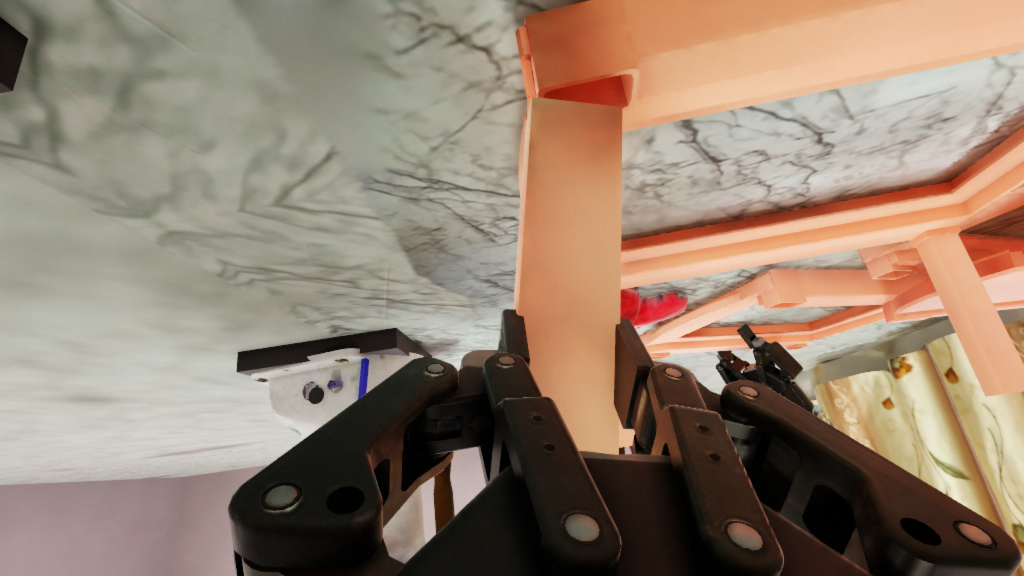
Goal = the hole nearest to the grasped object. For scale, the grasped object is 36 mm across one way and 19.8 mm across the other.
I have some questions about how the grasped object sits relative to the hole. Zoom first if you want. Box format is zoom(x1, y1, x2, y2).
zoom(400, 0, 830, 430)
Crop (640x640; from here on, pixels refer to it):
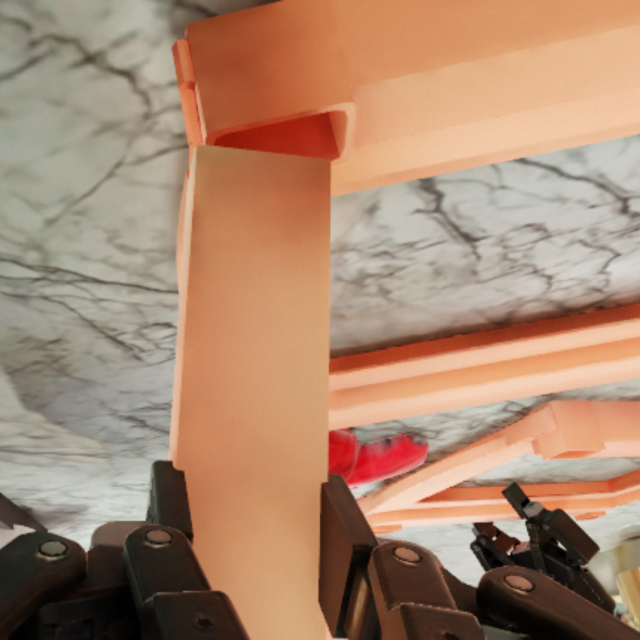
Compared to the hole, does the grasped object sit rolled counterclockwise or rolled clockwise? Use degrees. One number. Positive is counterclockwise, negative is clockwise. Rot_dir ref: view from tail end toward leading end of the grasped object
-13.7
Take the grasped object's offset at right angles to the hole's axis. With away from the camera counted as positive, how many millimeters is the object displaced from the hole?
-4.1 mm
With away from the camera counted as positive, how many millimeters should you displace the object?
4.1 mm
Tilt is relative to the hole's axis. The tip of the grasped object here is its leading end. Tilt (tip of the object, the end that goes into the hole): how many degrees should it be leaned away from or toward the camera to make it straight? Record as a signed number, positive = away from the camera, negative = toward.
2.5°
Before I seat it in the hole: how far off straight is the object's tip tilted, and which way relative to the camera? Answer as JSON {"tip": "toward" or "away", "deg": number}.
{"tip": "toward", "deg": 2.5}
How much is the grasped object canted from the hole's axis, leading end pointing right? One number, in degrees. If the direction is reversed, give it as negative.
12.3
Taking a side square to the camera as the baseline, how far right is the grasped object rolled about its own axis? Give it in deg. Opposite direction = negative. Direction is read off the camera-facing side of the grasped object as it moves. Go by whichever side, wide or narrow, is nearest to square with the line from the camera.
10.5
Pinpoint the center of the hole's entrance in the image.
[279, 148]
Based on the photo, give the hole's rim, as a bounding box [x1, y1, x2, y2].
[210, 106, 349, 185]
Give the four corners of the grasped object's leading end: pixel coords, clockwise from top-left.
[195, 143], [333, 159], [311, 202], [186, 188]
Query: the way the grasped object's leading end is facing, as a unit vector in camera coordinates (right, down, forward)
[0.07, -0.96, 0.25]
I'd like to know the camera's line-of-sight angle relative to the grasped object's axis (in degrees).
55.5 degrees
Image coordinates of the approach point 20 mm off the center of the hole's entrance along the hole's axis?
[293, 207]
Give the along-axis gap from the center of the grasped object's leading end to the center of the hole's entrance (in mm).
9.6 mm
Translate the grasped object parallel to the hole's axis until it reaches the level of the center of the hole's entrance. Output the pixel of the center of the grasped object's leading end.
[250, 146]
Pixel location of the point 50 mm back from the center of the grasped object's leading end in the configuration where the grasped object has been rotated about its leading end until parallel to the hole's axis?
[291, 338]
